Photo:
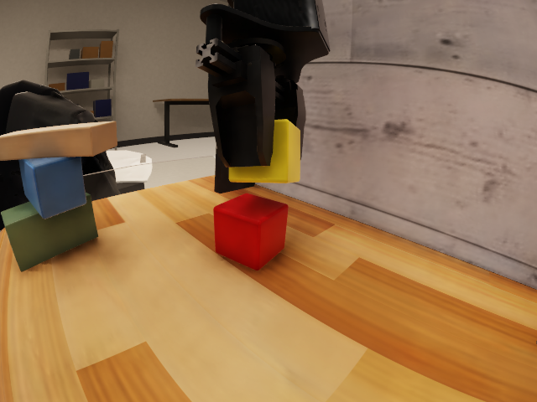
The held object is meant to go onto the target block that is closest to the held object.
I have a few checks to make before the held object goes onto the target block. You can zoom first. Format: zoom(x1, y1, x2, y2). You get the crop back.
zoom(170, 130, 330, 290)
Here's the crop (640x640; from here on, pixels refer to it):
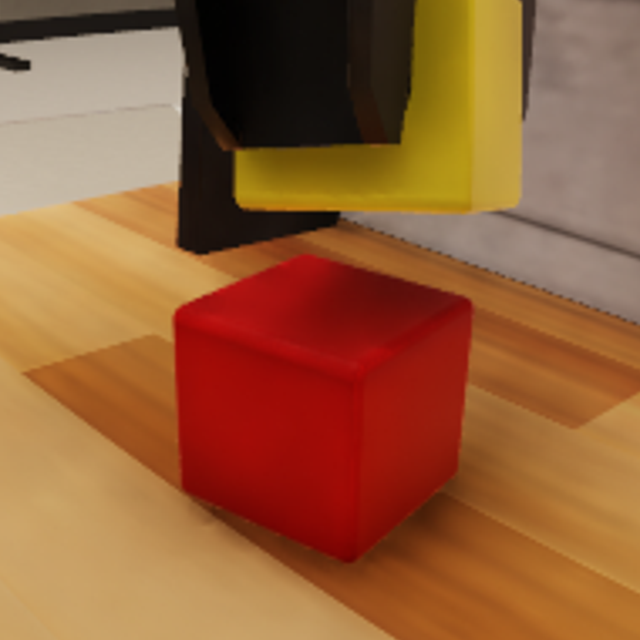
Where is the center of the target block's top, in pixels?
(327, 300)
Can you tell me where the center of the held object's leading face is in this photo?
(386, 208)
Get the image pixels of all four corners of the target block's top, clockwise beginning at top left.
(168, 305), (304, 248), (479, 295), (359, 368)
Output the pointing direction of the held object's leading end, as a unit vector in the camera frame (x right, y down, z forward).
[-0.01, 0.99, 0.11]
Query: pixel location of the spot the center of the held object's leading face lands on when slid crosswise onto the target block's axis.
(332, 208)
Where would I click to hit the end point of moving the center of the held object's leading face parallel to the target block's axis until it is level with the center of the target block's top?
(381, 298)
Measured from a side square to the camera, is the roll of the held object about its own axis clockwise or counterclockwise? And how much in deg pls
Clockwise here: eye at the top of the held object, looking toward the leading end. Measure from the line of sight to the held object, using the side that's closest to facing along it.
18° clockwise
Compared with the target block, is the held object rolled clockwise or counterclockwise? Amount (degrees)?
13° counterclockwise
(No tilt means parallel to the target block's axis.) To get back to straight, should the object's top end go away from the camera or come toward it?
Toward
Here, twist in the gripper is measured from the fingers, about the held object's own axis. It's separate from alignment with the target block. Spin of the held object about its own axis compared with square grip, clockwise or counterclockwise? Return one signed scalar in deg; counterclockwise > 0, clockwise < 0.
6
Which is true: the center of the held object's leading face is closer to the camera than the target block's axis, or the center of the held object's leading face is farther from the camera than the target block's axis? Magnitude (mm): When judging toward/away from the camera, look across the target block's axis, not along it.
1.6 mm farther
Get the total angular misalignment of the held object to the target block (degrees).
15
